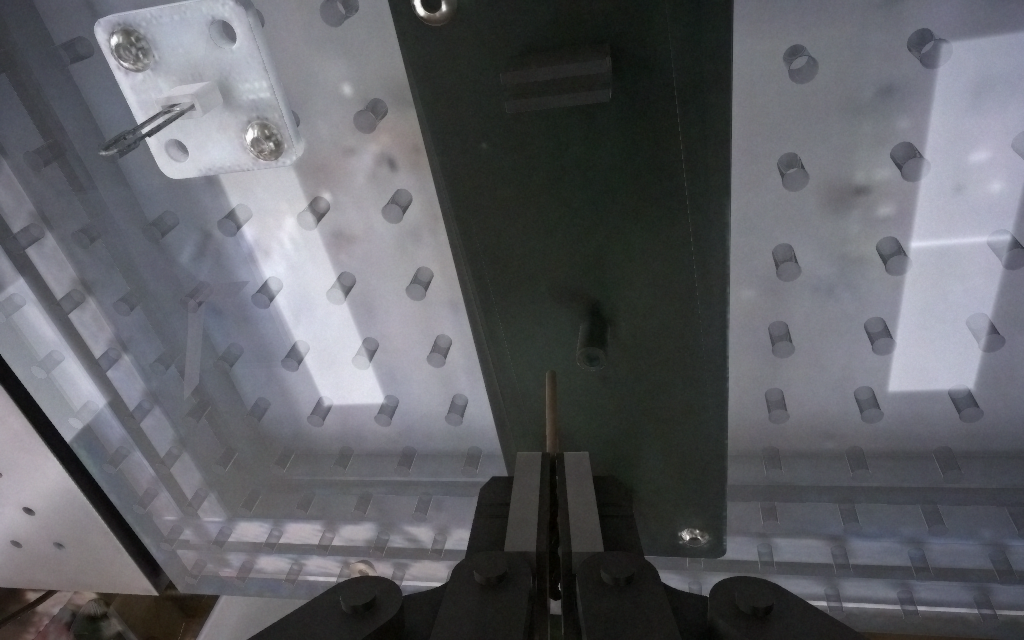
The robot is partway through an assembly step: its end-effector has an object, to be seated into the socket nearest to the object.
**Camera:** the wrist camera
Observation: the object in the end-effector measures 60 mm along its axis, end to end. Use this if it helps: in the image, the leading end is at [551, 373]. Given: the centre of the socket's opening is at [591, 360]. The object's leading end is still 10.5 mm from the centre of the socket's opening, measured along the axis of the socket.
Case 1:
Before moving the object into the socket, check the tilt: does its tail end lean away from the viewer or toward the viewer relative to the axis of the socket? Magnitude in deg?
0.7° toward
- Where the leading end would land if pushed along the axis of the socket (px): [556, 346]

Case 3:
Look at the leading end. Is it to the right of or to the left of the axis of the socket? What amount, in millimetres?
9.4 mm left

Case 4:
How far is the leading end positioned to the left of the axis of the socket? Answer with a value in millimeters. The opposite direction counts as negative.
9.4
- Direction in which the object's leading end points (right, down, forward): [0.04, -0.59, 0.81]
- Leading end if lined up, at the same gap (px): [588, 387]

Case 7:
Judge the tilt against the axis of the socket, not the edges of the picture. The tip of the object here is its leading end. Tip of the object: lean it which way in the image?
Right

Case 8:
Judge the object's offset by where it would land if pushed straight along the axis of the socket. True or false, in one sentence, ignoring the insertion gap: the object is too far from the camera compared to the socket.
False, it is not too far from the camera.

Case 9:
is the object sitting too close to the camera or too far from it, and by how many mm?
too close to the camera, 2.7 mm
